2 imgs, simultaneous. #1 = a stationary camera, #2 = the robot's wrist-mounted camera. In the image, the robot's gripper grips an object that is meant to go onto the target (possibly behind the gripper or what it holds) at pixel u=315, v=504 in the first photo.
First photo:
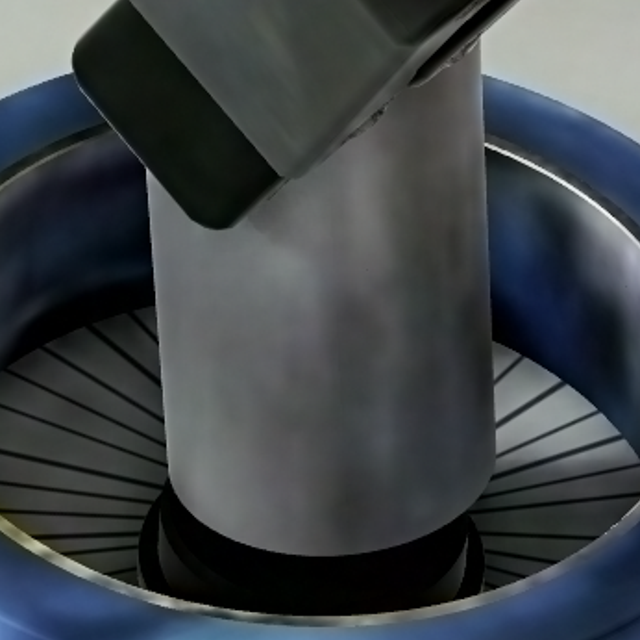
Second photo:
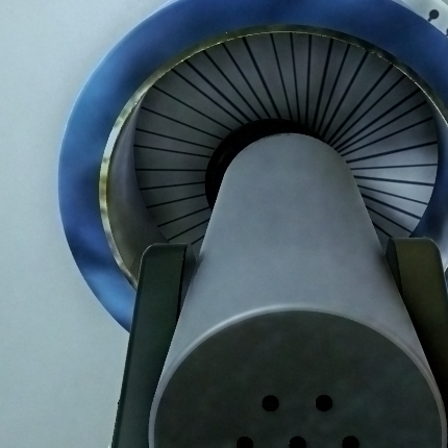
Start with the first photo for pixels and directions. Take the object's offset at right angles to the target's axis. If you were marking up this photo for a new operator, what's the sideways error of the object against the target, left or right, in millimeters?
Right, 1.3 mm
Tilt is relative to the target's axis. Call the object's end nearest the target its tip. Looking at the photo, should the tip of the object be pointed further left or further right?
It should be pointed further left.
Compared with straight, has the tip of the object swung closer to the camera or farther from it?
closer
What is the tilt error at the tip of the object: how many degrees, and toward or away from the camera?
5° toward the camera
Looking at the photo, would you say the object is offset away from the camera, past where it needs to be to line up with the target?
Yes
